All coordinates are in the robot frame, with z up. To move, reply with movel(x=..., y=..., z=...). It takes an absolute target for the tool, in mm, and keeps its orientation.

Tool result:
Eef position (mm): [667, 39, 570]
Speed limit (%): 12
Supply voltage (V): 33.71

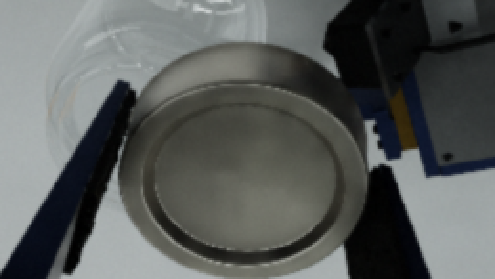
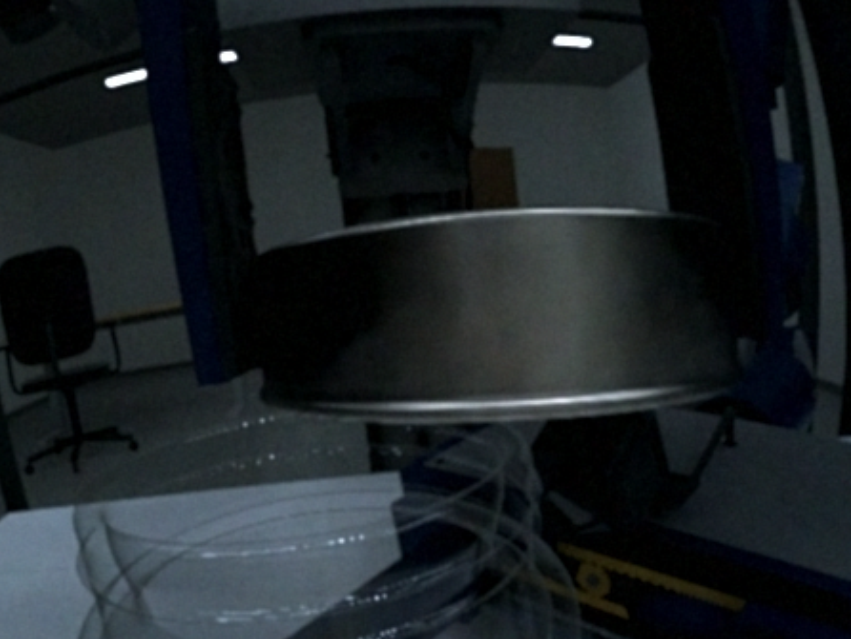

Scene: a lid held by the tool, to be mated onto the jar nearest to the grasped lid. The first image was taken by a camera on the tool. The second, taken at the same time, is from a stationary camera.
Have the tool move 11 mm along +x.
movel(x=678, y=39, z=570)
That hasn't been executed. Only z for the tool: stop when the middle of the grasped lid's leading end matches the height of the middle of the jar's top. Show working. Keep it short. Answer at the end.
Now at [667, 39, 570]
Move by [0, 0, -6]
x: 667 + 0 = 667
y: 39 + 0 = 39
z: 570 - 6 = 564
Answer: movel(x=667, y=39, z=564)
